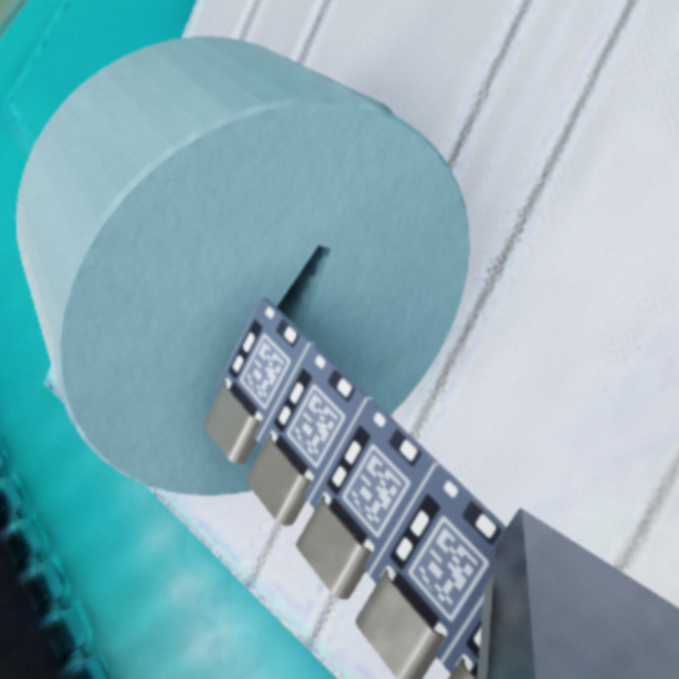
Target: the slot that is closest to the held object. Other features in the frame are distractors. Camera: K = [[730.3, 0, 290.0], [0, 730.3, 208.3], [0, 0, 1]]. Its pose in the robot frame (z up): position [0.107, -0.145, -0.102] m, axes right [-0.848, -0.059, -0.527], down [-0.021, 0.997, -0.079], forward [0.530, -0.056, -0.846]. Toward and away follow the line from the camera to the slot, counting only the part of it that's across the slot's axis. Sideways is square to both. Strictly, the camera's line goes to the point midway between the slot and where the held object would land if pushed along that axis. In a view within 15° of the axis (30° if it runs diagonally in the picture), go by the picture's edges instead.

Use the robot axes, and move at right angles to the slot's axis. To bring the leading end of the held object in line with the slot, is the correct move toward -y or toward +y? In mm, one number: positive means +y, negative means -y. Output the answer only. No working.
-4
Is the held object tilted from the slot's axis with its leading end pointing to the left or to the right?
Left
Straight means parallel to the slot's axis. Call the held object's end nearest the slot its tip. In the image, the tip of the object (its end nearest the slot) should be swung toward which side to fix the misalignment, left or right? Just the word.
right
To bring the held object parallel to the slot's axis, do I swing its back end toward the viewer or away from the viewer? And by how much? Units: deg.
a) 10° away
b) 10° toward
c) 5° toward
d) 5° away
b
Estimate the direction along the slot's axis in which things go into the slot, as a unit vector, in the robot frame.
[0.80, -0.41, -0.43]
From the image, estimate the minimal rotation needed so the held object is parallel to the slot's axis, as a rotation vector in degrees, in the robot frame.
[6, 11, 0]
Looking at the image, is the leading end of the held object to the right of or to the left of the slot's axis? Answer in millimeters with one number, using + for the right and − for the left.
-10
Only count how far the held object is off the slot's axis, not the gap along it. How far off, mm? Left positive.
10 mm
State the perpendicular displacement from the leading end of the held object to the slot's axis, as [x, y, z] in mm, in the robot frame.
[-5.9, -4.1, -7.1]
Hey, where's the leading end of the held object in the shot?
(233,357)
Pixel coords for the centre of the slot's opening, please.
(288,318)
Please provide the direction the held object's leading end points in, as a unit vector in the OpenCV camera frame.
[-0.59, -0.44, 0.68]
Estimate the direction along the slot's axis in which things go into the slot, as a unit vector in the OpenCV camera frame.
[-0.43, -0.39, 0.81]
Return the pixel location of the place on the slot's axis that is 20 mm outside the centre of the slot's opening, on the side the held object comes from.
(358,401)
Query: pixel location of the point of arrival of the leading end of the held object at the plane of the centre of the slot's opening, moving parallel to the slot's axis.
(225,345)
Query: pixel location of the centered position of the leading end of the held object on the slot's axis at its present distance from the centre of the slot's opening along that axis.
(297,329)
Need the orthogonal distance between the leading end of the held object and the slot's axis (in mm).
10 mm
